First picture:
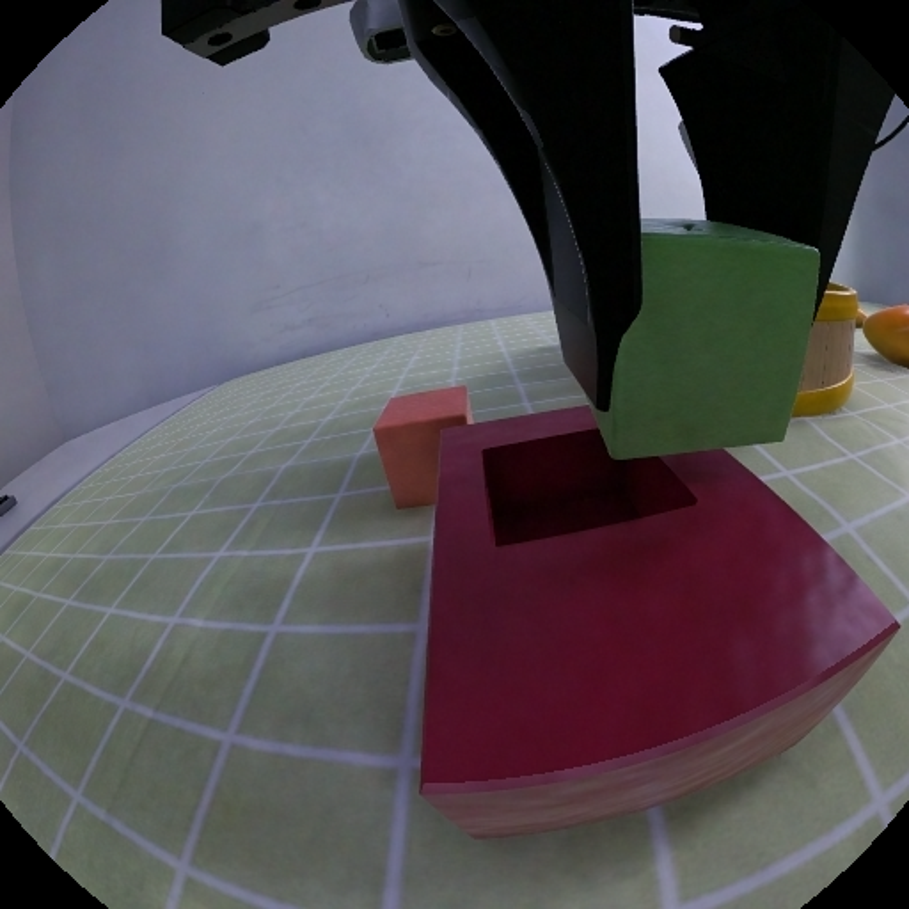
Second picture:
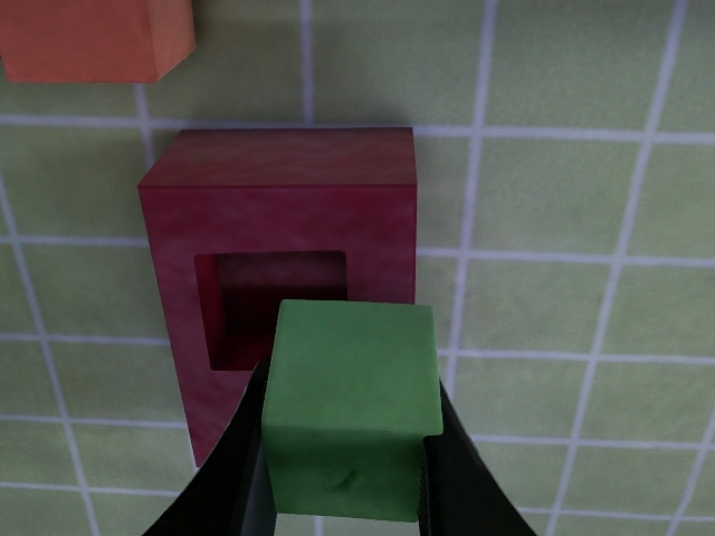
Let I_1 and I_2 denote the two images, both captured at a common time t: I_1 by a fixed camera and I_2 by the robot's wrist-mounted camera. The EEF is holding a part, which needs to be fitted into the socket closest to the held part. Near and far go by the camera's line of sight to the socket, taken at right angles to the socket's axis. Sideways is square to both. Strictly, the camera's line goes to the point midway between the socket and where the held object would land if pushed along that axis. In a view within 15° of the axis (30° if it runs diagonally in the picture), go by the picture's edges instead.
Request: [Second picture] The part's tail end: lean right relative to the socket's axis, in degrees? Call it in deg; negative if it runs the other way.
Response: 3

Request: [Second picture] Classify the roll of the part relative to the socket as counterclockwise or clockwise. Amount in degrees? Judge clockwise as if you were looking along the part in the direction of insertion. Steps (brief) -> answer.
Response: Across its leading end, its midline runs from (279, 348) to (424, 358)
Matched to the socket, that would run from (279, 354) to (424, 353)
So it's rolled about 6° clockwise
So: 6° clockwise

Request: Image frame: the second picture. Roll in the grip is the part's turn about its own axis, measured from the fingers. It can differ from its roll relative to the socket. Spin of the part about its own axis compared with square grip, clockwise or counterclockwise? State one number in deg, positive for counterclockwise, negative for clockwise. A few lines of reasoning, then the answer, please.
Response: Across its leading end, its midline runs from (279, 348) to (424, 358)
Square in the fingers, that would run from (279, 354) to (424, 352)
So it's rolled about 7° clockwise
So: -7

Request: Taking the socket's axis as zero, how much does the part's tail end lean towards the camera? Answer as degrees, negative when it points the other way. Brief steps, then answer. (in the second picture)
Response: Leading end at (351, 353)
30 mm back along its center line: (348, 458)
If it were straight, that would be at (344, 444)
The difference has a component of 14.3 px away from the camera
At about 3.48 px/mm, that's 14.3 / 3.48 = 4.1 mm
Its tail end leans asin(4.1 / 30) = 8° that way, so its leading end points towards the camera
So: -8

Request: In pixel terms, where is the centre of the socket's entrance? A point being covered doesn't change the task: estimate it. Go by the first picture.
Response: (575, 472)

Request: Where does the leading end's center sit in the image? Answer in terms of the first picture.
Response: (672, 400)

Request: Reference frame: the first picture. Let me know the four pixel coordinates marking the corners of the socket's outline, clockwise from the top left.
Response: (478, 448), (625, 423), (702, 504), (491, 547)

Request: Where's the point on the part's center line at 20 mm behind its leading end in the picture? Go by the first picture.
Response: (680, 302)

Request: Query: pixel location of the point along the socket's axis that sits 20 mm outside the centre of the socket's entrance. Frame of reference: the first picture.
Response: (569, 378)

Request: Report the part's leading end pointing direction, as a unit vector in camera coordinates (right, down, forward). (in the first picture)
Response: [0.16, 0.81, 0.56]

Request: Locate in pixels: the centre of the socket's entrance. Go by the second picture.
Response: (274, 314)

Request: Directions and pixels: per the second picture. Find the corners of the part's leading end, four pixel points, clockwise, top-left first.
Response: (279, 294), (434, 306), (414, 404), (278, 395)

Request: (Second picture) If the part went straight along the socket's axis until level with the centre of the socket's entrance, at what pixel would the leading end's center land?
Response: (354, 321)

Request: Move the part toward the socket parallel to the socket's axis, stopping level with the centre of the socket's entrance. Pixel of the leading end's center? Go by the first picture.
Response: (669, 460)

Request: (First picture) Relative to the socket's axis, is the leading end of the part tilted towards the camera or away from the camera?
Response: away

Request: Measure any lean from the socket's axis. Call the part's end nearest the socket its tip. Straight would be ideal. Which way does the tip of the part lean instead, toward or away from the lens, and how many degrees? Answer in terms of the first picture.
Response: Away from the lens, 7°
